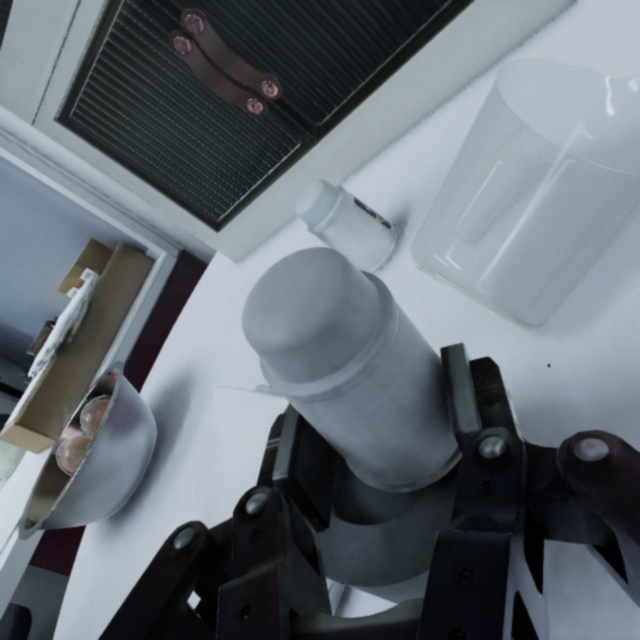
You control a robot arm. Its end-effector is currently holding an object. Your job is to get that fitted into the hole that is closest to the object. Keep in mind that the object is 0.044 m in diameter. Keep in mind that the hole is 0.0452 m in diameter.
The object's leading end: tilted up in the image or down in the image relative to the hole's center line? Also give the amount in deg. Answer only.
Down, 5.3°

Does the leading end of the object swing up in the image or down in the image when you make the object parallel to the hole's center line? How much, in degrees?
Up, 5.3°

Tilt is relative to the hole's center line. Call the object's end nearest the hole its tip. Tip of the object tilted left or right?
Right

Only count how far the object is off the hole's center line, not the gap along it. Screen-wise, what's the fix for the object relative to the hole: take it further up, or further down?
Take it further down on the screen.

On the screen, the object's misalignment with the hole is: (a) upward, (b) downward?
(a) upward
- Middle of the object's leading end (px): [406, 424]
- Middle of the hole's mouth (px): [369, 451]
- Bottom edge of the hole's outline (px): [373, 524]
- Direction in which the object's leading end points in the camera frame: [0.50, 0.58, 0.65]
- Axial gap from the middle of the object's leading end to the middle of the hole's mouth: 0.23 cm
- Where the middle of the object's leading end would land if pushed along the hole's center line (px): [408, 427]
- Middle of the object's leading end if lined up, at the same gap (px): [366, 449]
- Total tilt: 6.2°
